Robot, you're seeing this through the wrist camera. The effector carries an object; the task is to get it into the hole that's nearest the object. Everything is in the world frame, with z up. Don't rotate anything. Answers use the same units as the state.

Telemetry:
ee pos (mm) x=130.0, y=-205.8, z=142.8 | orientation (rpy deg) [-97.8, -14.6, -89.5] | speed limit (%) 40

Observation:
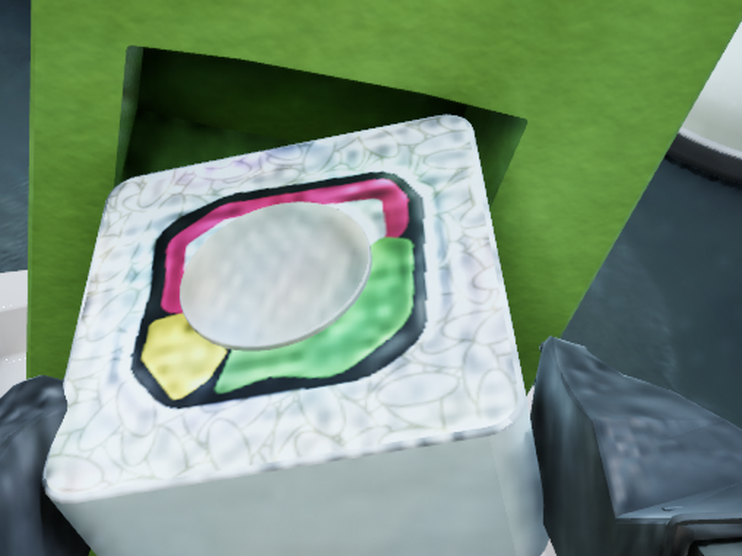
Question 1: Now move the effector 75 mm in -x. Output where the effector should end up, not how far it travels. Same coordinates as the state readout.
x=55.0, y=-205.8, z=142.8
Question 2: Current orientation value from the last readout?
[-97.8, -14.6, -89.5]
